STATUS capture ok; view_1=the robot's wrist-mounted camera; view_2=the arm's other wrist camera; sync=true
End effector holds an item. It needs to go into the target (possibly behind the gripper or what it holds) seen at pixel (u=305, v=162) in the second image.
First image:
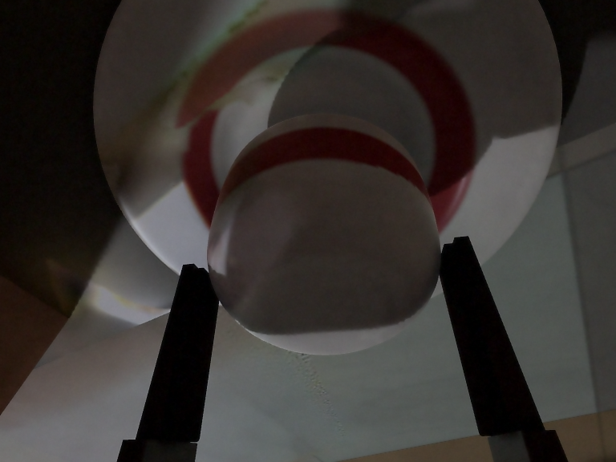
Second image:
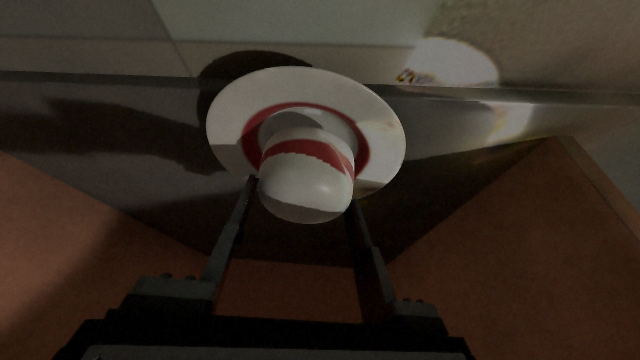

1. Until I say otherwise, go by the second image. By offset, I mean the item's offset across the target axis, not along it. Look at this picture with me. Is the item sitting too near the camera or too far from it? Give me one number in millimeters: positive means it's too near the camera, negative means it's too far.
+7.3 mm

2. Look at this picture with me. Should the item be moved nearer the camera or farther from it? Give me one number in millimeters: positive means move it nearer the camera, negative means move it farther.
-7.3 mm

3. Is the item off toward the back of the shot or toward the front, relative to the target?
Toward the front

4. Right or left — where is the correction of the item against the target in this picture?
Left

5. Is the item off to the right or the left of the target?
It's off to the right.
